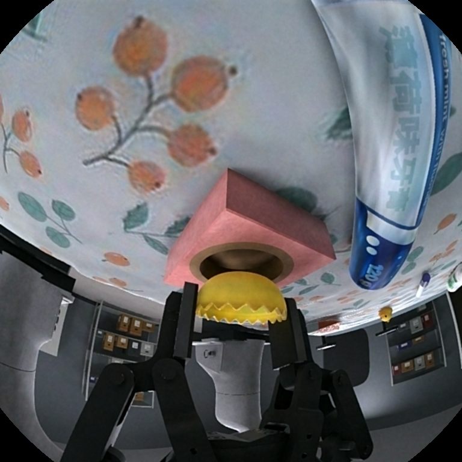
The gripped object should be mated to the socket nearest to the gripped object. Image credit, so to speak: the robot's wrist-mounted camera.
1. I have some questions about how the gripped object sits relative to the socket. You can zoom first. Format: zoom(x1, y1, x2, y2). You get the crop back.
zoom(160, 200, 330, 370)
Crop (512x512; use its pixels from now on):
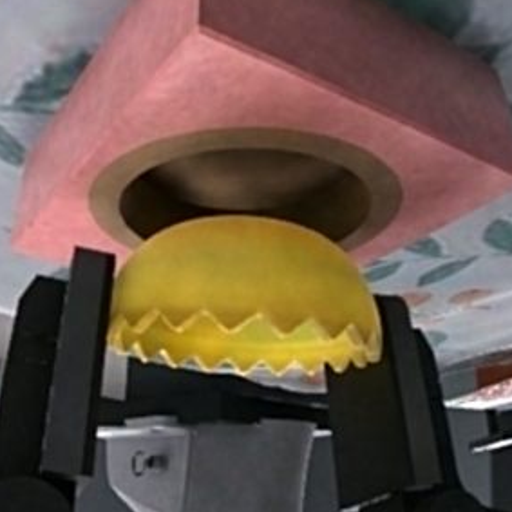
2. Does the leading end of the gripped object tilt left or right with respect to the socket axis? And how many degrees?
right, 4 degrees
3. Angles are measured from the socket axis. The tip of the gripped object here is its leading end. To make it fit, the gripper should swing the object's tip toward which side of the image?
Left
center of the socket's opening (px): (245, 215)
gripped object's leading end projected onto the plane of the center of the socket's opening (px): (245, 215)
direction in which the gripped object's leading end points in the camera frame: [0.08, -0.83, 0.55]
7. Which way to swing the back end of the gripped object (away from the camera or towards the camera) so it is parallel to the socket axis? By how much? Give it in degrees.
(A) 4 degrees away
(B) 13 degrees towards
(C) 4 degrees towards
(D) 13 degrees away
C
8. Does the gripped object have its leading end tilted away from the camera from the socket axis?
no
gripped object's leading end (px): (246, 239)
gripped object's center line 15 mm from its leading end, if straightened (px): (246, 319)
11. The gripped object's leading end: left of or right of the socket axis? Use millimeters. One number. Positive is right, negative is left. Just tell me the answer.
0.1
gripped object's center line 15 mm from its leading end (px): (240, 320)
